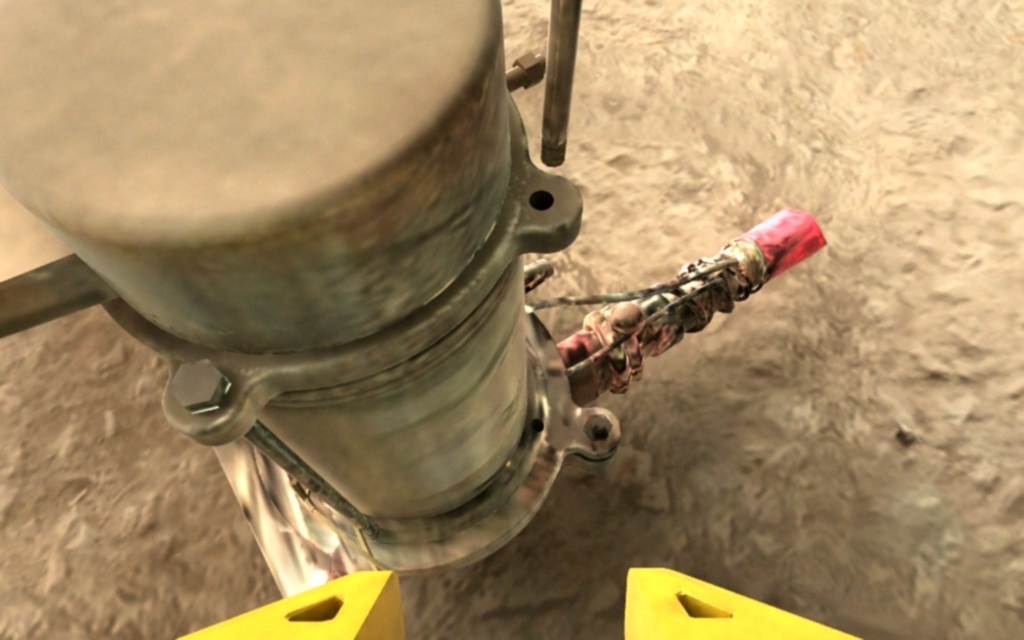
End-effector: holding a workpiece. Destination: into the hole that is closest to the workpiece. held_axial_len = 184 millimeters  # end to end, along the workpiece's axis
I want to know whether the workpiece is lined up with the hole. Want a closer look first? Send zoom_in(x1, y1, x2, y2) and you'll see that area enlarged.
zoom_in(450, 30, 700, 280)
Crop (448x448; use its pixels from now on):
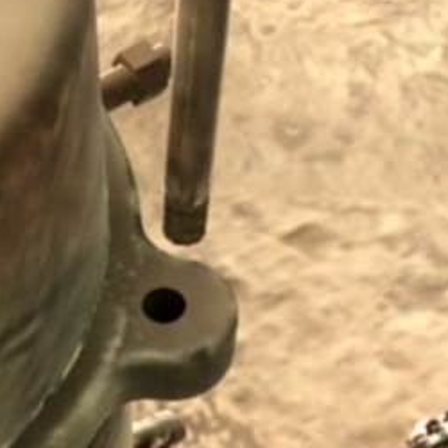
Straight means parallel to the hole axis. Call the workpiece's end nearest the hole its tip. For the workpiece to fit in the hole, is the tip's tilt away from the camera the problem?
No
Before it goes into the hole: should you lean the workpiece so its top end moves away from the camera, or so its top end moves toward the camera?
toward
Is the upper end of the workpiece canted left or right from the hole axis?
Right
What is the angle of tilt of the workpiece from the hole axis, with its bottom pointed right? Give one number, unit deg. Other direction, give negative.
-2
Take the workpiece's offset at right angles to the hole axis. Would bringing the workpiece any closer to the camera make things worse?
Yes
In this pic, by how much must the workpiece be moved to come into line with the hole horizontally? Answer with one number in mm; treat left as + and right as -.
+2.3 mm
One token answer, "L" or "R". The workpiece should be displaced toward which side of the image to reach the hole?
L
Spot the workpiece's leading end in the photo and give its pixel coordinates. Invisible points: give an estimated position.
[183, 232]
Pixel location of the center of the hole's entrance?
[163, 305]
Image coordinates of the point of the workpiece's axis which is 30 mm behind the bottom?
[201, 28]
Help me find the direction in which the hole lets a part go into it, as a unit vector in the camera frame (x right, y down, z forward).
[0.03, 0.45, 0.89]
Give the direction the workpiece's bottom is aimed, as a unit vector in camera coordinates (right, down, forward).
[-0.01, 0.47, 0.88]
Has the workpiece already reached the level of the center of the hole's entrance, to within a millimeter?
No
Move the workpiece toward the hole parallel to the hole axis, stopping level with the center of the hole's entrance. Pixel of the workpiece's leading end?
[180, 309]
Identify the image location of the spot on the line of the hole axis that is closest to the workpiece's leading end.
[165, 227]
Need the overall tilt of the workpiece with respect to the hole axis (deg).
3°
